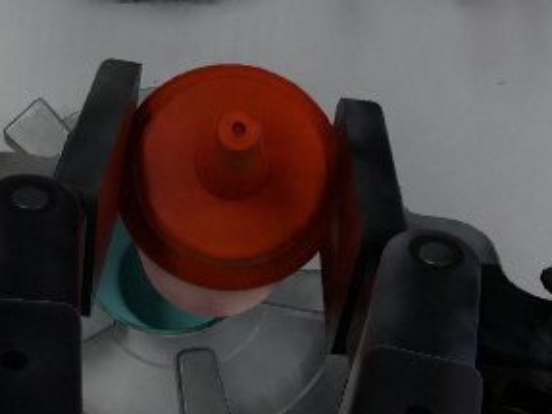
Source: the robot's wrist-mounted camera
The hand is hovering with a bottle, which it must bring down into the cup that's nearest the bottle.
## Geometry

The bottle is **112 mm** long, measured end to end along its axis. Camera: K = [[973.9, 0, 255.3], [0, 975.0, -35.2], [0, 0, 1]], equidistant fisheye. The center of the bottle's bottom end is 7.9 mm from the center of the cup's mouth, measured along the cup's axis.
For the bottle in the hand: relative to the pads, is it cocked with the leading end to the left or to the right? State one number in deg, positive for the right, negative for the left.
1
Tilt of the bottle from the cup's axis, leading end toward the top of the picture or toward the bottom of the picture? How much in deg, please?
4° up
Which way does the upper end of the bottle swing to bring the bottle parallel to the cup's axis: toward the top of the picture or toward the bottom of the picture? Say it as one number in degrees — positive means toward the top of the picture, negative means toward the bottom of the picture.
4
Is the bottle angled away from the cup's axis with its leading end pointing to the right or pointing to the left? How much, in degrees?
1° left
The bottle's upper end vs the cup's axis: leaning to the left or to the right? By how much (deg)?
1° right
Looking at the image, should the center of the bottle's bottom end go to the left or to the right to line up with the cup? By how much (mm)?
10.9 mm left
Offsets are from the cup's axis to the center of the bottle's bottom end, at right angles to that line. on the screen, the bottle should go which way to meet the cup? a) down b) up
b
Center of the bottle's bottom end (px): (214, 243)
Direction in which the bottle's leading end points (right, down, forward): [-0.07, 0.40, 0.92]
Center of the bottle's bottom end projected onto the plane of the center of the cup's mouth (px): (213, 249)
